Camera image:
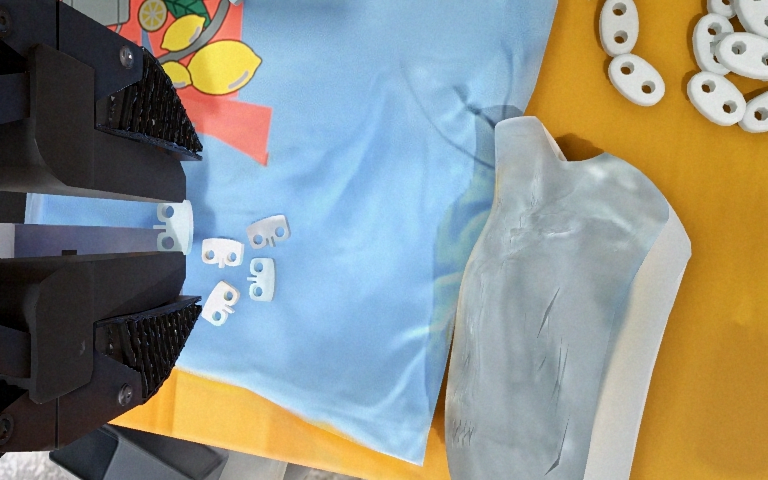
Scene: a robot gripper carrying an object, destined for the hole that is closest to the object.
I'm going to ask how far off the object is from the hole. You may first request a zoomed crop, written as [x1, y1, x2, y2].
[0, 130, 280, 410]
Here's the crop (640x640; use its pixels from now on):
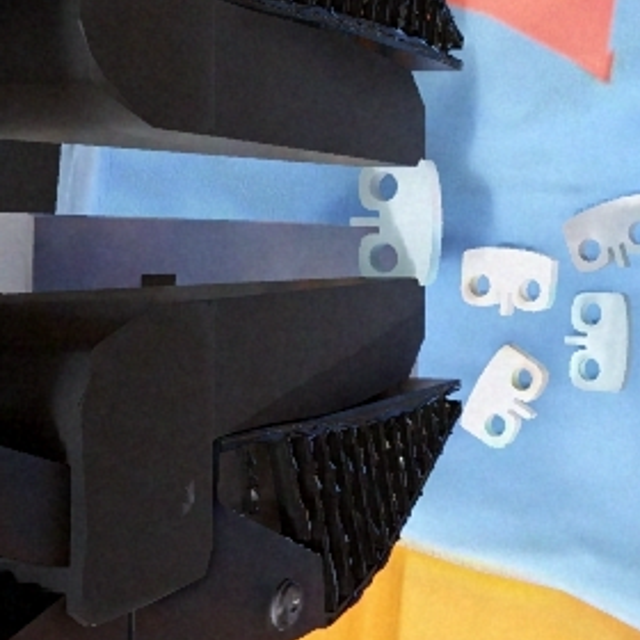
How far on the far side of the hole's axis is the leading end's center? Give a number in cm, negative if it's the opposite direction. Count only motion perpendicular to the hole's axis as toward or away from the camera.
0.9
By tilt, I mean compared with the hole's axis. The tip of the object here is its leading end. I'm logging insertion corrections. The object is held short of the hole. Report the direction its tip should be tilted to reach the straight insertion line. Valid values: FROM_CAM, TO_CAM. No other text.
FROM_CAM
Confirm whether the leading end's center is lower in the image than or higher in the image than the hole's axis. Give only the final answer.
Higher
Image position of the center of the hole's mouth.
(157, 349)
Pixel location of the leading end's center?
(355, 221)
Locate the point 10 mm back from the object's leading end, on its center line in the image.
(421, 222)
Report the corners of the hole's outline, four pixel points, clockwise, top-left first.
(140, 274), (175, 273), (172, 422), (137, 427)
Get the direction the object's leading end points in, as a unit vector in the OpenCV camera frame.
[-0.99, -0.01, 0.11]
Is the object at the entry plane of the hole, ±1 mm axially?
No
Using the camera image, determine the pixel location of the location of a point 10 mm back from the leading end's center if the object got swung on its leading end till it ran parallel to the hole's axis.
(418, 222)
